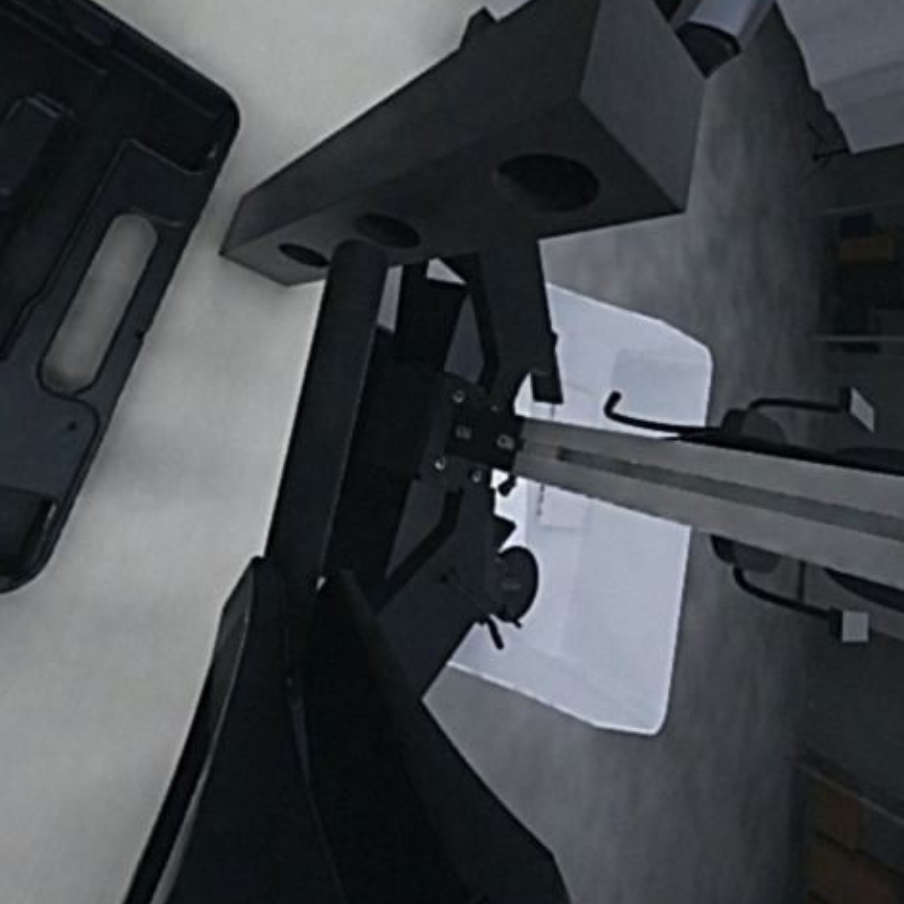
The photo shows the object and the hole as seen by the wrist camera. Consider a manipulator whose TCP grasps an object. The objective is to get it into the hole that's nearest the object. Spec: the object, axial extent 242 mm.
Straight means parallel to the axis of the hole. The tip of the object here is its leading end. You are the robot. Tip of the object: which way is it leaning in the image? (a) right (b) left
b

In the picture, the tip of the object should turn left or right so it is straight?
right

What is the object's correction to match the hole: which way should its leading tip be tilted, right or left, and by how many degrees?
Right, 5 degrees

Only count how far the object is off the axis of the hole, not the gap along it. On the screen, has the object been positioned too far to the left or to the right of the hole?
It has been positioned too far to the left.

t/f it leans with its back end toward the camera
true

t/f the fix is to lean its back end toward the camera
false

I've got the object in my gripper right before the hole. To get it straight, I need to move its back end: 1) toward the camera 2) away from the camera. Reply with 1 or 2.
2
